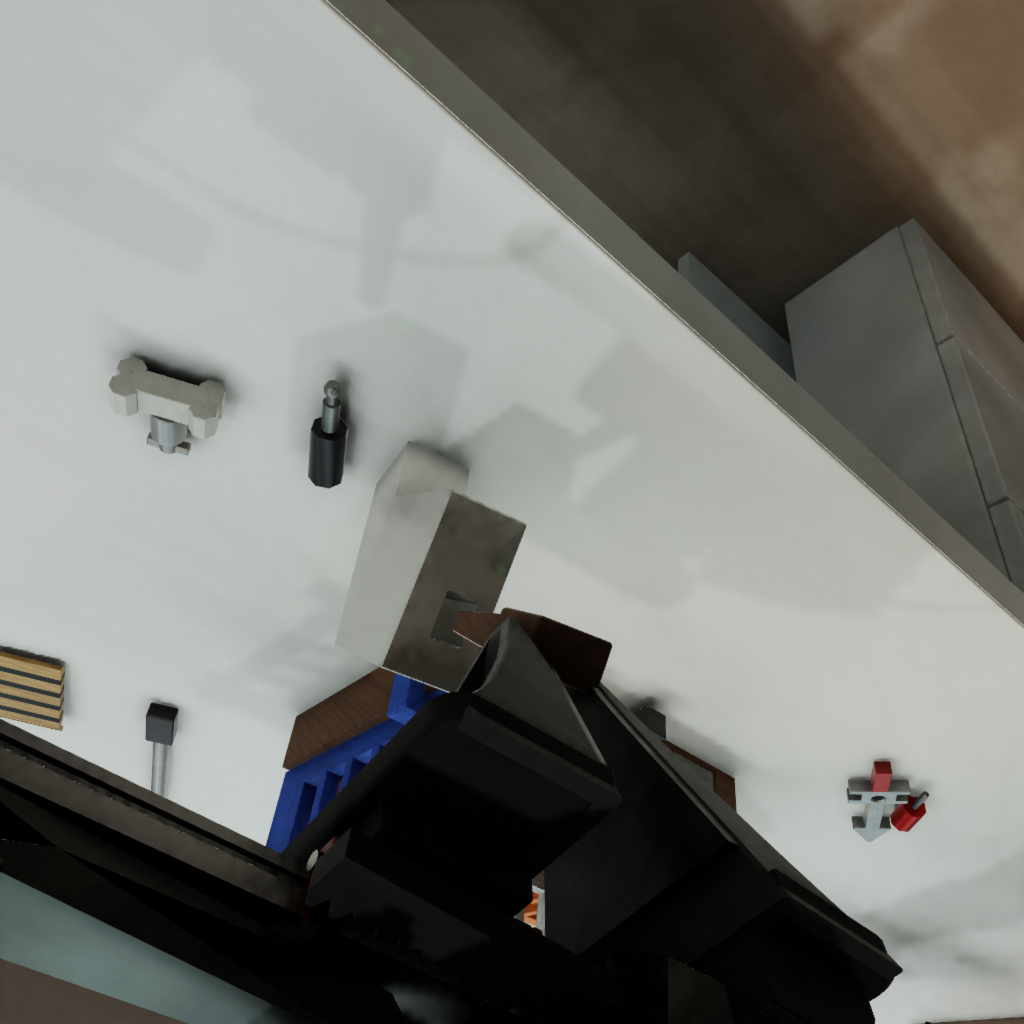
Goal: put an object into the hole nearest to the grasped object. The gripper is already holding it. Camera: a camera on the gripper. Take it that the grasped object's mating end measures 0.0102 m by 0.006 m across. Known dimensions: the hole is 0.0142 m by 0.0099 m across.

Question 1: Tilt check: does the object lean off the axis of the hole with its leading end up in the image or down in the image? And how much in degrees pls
1° up
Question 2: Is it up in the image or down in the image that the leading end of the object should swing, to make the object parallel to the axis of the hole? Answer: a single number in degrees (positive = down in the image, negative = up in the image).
+1
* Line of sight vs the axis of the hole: 20°
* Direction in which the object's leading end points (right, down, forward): [-0.39, 0.00, 0.92]
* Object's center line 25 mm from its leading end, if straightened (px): [501, 633]
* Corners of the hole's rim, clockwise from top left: [447, 589], [478, 602], [460, 649], [428, 637]
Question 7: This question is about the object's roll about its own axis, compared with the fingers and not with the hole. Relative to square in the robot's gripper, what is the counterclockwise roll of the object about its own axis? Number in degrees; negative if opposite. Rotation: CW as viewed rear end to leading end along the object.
+11
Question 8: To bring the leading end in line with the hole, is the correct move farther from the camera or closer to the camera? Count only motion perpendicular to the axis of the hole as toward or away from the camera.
Farther
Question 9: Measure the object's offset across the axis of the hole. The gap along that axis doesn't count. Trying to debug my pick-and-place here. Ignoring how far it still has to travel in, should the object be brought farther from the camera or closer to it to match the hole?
Farther
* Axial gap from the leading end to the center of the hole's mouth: 0.0184 m
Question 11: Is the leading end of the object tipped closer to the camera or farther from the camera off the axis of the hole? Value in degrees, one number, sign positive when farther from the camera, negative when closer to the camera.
-1
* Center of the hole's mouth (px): [454, 619]
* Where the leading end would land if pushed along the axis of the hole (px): [442, 618]
